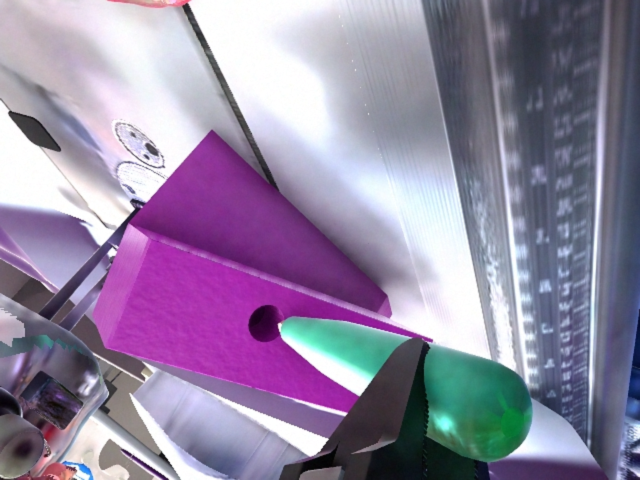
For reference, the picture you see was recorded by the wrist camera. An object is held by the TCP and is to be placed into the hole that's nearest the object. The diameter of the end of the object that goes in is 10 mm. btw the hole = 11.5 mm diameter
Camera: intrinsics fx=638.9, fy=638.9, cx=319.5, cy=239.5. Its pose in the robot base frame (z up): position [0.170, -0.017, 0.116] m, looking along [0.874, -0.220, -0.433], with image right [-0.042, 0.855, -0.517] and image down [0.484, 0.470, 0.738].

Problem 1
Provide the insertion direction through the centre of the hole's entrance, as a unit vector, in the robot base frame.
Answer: [0.74, -0.61, -0.27]

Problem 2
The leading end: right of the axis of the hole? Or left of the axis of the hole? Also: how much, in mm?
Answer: right, 3.3 mm

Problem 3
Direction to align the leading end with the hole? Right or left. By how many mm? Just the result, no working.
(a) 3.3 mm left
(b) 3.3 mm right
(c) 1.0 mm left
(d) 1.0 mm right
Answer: a

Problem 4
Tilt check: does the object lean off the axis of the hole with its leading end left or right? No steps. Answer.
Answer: left

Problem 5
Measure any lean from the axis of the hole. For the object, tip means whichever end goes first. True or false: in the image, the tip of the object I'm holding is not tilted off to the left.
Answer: False

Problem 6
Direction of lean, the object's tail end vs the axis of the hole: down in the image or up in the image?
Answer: up
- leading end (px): [279, 324]
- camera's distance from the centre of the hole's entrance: 19.6 cm
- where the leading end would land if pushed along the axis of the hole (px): [276, 322]
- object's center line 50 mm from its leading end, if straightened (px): [356, 378]
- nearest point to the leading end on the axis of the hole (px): [269, 325]
